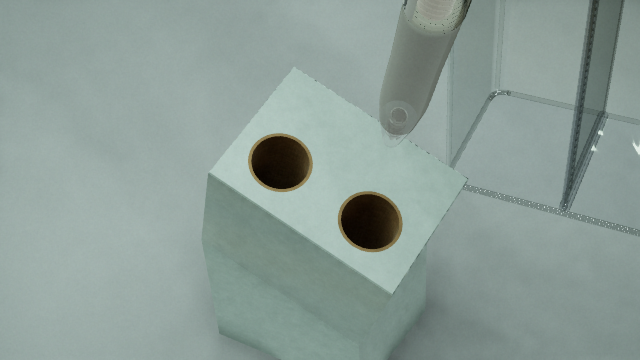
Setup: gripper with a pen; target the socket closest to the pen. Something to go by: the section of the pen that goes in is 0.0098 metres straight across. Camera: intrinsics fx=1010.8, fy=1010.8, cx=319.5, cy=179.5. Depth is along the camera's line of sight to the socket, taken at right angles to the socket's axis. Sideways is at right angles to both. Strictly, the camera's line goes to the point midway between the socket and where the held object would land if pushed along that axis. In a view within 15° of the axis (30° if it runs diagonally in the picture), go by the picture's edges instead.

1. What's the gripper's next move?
Tilt the pen's back end 3° to the right and 5° away from the viewer, pivoting on its leading end. Move the pen 3.7 mm to the right and 6.0 mm toward the viewer. Then push it straight in.
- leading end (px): [390, 140]
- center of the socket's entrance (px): [370, 221]
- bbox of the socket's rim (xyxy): [341, 194, 399, 249]
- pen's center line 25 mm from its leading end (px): [407, 90]
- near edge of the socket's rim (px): [358, 246]
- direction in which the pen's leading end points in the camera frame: [-0.06, 0.35, 0.93]
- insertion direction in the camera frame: [-0.14, 0.41, 0.90]
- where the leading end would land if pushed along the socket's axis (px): [366, 194]
